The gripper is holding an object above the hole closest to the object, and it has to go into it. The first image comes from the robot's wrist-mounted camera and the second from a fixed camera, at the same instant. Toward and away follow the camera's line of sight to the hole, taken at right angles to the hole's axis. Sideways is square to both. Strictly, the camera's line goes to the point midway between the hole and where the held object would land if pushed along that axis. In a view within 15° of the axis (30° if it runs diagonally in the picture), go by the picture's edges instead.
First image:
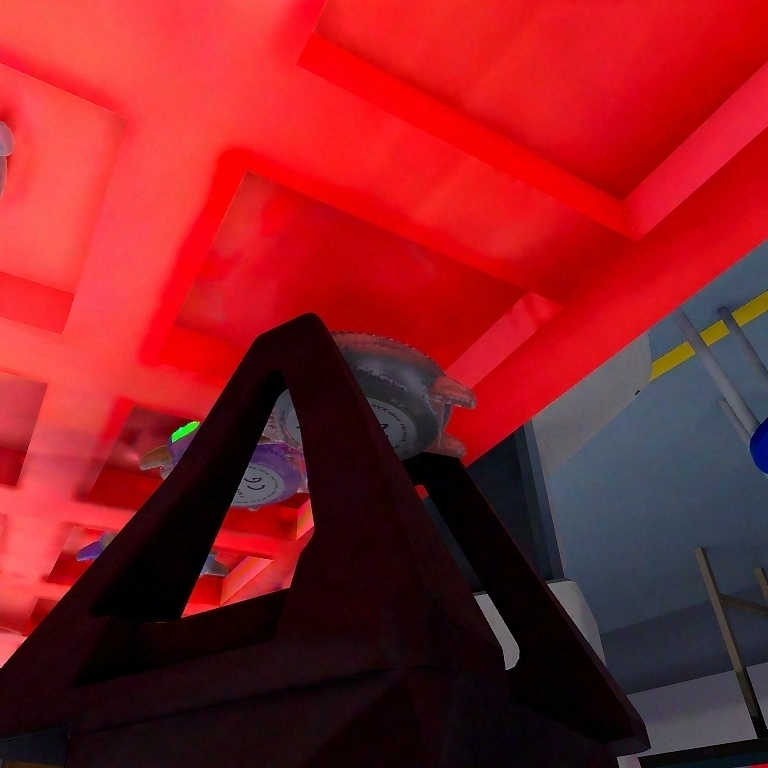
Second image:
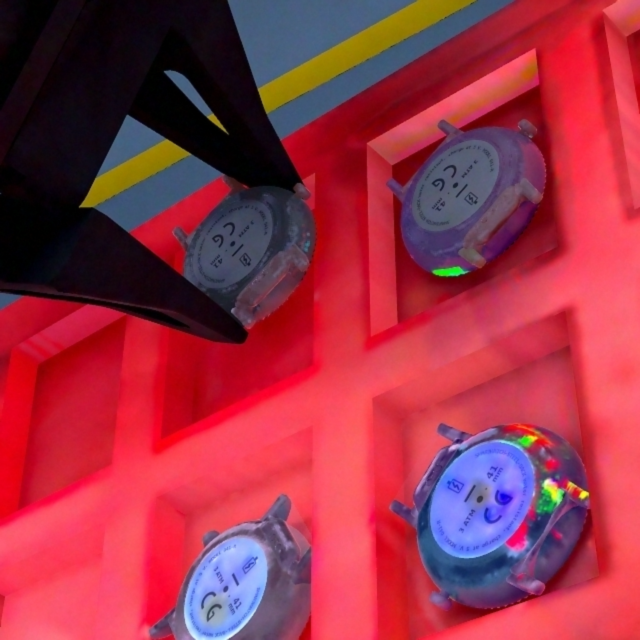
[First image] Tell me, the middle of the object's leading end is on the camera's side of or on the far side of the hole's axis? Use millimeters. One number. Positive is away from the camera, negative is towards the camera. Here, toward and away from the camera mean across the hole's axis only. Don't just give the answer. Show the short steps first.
The first image: leading end at (355, 387), hole at (352, 333)
The second image: leading end at (256, 262), hole at (239, 304)
Let g be the gap along the axis, d the offset away from the first image's camera, and s the offset to the right in the first image
s ≈ 0.5 mm
In the first image it looks 11.9 mm out along the axis: 0.75 g + 0.66 d = 11.9
In the second image it looks -12.2 mm across the axis (down is positive): -0.98 d - 0.22 s = -12.2
Solving: g = 5.0 mm, d = 12.3 mm
Final answer: 12.3
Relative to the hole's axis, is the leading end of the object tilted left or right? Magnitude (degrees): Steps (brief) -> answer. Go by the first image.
Leading end at (355, 387)
10 mm back along its center line: (351, 426)
If it were straight, that would be at (356, 425)
The difference has a component of 4.9 px left
At about 4.71 px/mm, that's 4.9 / 4.71 = 1.0 mm
Its rear end leans asin(1.0 / 10) = 6° that way, so its leading end points right
Final answer: 6° right
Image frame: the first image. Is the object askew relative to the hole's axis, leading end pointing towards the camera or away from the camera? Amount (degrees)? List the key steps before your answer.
If it were straight, the object would be seen about 54° from end-on
It's seen about 56° from end-on
Its rear end leans 56 - 54 = 2° away from the camera, so its leading end points towards the camera
Final answer: 2° towards
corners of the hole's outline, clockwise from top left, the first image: (243, 165), (565, 305), (418, 435), (154, 360)
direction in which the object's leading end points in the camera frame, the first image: [0.07, -0.82, 0.57]
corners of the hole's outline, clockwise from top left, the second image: (175, 253), (316, 171), (314, 365), (159, 442)
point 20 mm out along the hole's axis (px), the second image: (189, 269)
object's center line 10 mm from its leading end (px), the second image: (234, 245)
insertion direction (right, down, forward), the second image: [0.64, 0.48, 0.60]
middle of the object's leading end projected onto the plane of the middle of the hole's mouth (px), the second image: (268, 271)
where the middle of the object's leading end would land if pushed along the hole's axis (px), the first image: (355, 369)
